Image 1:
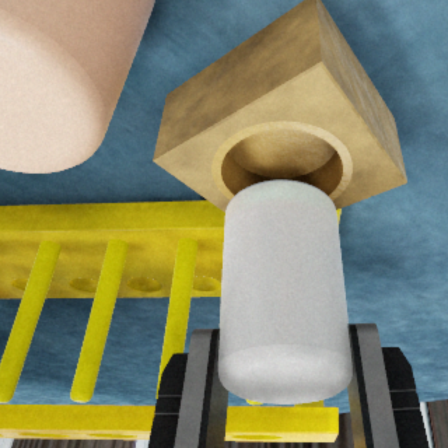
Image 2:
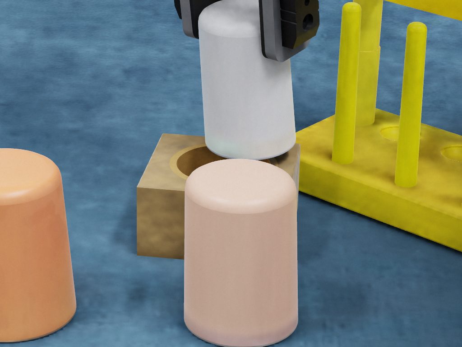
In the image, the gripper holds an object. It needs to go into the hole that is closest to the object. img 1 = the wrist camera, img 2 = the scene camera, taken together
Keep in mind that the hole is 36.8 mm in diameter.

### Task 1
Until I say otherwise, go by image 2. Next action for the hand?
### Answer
Swing the object's tail end 3 degrees right and 3 degrees away from the camera, pivoting on its leading end. Move the object 1.03 cm left and 1.09 cm towards the camera. Then slide it straight in.
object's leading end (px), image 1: (280, 217)
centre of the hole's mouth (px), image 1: (282, 174)
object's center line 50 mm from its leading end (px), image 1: (282, 369)
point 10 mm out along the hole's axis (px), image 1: (282, 201)
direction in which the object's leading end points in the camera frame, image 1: [0.01, -0.80, 0.60]
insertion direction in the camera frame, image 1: [0.01, -0.84, 0.54]
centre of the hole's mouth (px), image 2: (223, 163)
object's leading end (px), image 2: (250, 140)
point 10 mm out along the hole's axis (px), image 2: (224, 140)
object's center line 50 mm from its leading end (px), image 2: (247, 22)
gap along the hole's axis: 0.55 cm
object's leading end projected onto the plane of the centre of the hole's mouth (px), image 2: (250, 153)
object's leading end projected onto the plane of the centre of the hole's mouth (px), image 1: (280, 204)
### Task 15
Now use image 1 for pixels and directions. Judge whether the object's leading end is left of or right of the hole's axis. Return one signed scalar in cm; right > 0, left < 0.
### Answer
-0.04
